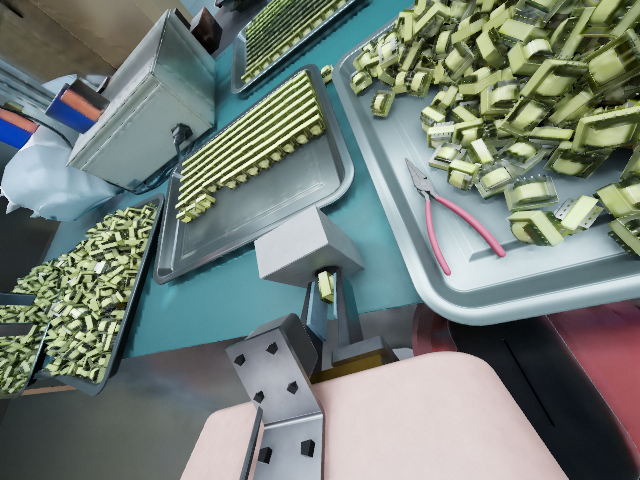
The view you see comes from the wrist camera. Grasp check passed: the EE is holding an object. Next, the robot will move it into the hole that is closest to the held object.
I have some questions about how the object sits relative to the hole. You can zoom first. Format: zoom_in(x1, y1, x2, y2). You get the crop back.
zoom_in(290, 240, 390, 340)
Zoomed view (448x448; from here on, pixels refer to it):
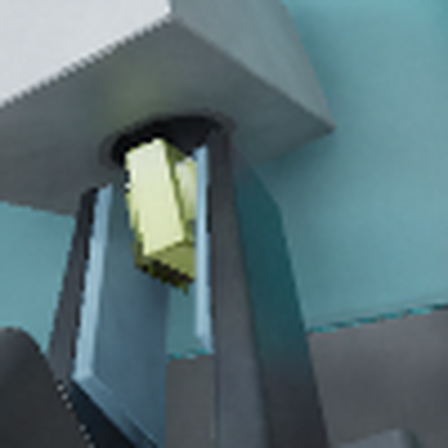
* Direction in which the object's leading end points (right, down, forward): [-0.17, -0.78, 0.60]
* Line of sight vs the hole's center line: 71°
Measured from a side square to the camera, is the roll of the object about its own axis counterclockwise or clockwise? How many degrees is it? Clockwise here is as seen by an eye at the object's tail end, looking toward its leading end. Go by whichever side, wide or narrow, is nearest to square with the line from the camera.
Counterclockwise, 23°
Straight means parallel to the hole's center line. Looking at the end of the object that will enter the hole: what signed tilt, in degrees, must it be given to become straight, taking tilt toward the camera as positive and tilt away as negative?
9°
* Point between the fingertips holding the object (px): (180, 203)
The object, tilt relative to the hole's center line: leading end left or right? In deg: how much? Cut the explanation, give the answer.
Right, 5°
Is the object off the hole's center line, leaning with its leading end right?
Yes
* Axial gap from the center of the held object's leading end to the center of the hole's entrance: 6.1 mm
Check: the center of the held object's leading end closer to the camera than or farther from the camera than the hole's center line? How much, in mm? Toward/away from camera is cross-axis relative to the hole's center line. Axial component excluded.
Can't tell exactly from this view: somewhere between 10.0 mm closer and 2.0 mm farther. A closer look or another angle would help.
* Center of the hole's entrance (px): (167, 142)
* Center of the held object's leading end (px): (174, 166)
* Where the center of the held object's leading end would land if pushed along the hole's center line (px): (165, 138)
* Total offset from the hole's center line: 2.9 mm
